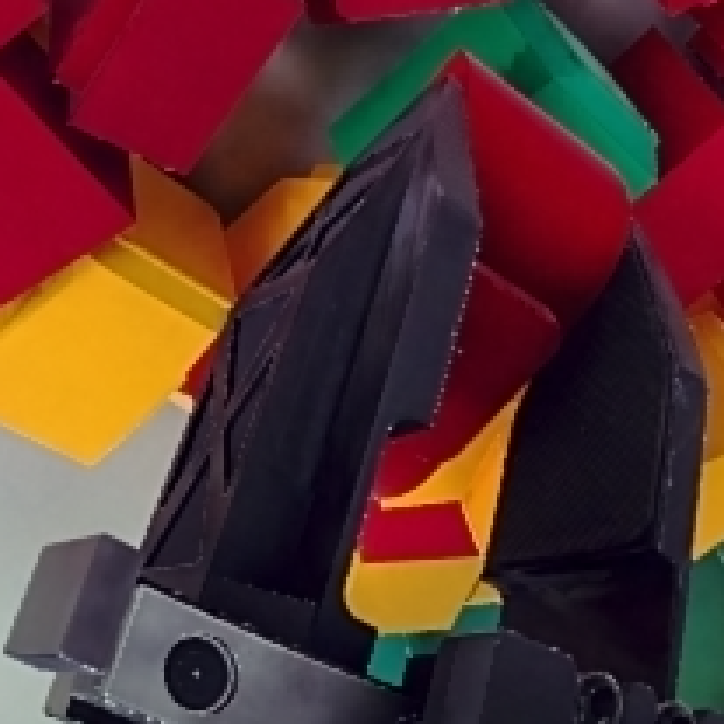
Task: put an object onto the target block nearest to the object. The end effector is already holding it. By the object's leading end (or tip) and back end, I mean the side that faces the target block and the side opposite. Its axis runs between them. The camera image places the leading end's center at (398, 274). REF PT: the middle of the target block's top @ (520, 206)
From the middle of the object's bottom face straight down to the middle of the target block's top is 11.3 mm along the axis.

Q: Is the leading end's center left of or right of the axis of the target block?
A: left

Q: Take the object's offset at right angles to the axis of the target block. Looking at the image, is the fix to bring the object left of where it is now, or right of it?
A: The fix is to bring it right.

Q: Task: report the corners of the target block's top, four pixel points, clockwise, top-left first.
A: (367, 236), (557, 71), (662, 177), (488, 322)

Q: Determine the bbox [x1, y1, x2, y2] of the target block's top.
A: [367, 71, 662, 322]

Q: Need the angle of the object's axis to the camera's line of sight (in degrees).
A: 31

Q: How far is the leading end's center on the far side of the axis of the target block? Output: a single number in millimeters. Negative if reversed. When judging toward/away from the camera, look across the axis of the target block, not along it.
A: -9.0

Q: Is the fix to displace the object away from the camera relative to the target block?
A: Yes

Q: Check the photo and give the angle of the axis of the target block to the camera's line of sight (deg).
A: 44

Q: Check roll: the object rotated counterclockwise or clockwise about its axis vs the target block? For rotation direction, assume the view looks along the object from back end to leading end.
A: counterclockwise

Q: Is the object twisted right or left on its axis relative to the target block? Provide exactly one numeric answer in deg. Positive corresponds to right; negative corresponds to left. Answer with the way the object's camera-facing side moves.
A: -6

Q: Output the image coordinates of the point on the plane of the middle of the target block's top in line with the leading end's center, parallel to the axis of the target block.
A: (380, 226)

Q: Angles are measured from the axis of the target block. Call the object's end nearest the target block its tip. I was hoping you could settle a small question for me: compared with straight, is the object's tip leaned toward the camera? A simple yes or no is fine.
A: No

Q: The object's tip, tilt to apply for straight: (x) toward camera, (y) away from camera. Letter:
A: x
